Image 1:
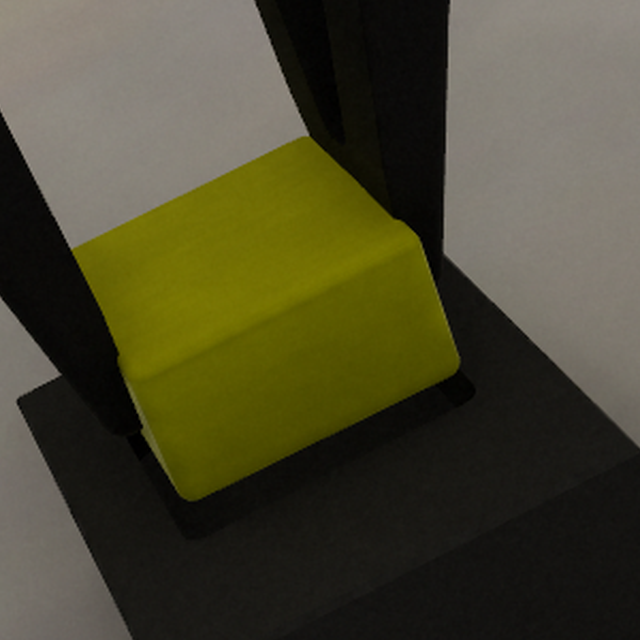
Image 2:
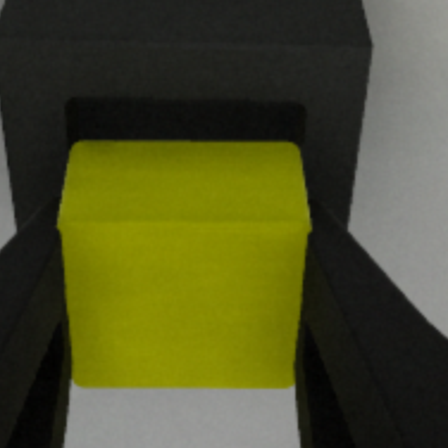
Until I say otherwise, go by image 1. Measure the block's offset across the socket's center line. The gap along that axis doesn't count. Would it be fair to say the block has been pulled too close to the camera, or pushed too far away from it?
pulled
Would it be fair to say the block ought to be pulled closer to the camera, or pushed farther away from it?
pushed
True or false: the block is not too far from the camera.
True
